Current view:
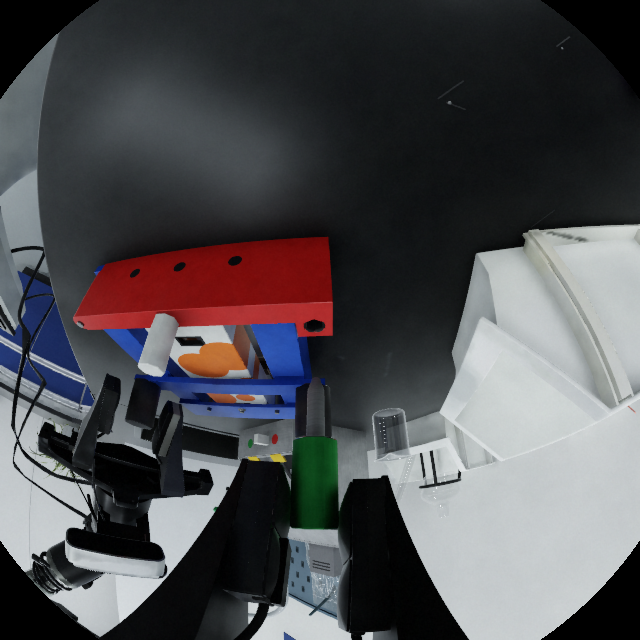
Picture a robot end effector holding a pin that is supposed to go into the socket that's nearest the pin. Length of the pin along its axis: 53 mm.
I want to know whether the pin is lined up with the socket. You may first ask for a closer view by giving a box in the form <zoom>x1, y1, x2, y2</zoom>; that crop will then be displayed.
<zoom>200, 250, 400, 450</zoom>
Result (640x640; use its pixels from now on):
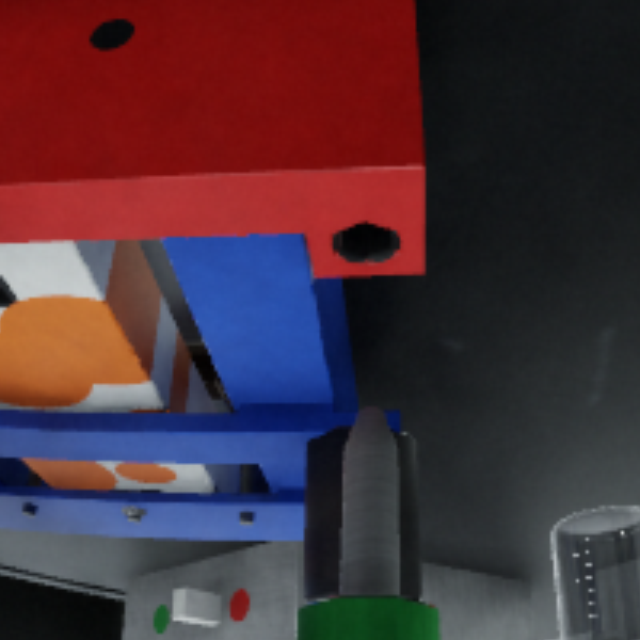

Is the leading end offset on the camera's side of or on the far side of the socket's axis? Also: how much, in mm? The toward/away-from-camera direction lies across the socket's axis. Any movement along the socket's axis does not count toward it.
4.6 mm to the camera's side

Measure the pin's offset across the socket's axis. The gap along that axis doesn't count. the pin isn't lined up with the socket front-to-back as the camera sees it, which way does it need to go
back, away from the camera

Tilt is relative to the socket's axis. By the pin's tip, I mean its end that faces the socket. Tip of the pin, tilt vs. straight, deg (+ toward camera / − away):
-6°

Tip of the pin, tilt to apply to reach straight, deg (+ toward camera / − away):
6°
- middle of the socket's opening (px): (366, 245)
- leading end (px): (371, 411)
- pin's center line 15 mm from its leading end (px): (370, 532)
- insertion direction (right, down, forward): [-0.02, -0.81, 0.59]
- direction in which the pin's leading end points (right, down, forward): [0.00, -0.74, 0.67]
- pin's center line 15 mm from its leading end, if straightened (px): (373, 536)
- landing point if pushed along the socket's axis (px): (369, 225)
